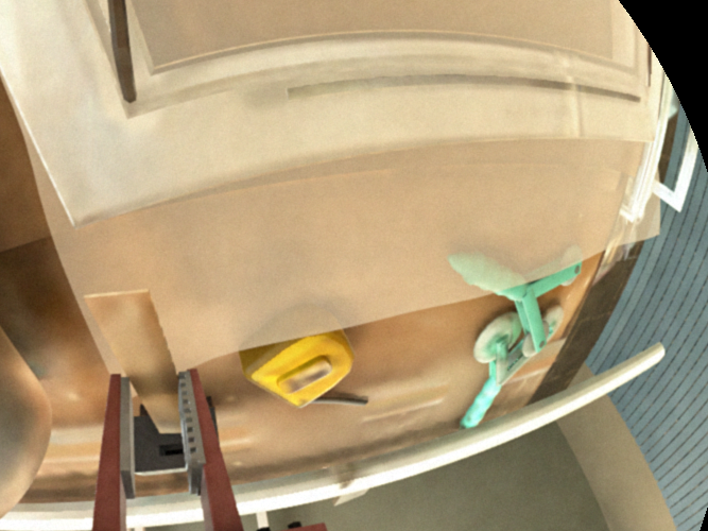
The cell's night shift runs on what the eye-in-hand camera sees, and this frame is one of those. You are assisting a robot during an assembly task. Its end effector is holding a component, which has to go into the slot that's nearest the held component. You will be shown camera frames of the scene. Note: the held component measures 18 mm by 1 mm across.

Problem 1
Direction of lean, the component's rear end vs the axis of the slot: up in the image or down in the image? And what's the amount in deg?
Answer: up, 12°

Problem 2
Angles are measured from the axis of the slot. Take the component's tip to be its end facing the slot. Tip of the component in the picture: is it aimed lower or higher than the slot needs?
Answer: lower

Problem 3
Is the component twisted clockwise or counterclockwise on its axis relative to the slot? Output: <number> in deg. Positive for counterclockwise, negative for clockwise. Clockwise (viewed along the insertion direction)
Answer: -7

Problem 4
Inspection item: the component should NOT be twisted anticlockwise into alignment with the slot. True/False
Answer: False

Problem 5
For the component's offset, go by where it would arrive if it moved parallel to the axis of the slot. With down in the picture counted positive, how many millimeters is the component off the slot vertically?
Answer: -5.2 mm

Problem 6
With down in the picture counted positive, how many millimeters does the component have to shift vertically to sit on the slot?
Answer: 5.2 mm

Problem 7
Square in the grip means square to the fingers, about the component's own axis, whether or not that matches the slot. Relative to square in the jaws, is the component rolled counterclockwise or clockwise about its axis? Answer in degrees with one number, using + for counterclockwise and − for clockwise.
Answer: -7

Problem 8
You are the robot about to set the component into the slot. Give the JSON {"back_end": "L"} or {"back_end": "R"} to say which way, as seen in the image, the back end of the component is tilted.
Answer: {"back_end": "L"}
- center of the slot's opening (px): x=179, y=448
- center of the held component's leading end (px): x=178, y=431
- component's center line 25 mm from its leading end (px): x=169, y=412
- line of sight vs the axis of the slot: 7°

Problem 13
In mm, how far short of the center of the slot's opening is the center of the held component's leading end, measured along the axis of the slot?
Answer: Can't tell exactly from nearly end-on: about 17 to 39 mm. A side view would settle it.
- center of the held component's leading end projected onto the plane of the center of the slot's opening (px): x=182, y=439
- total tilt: 12°
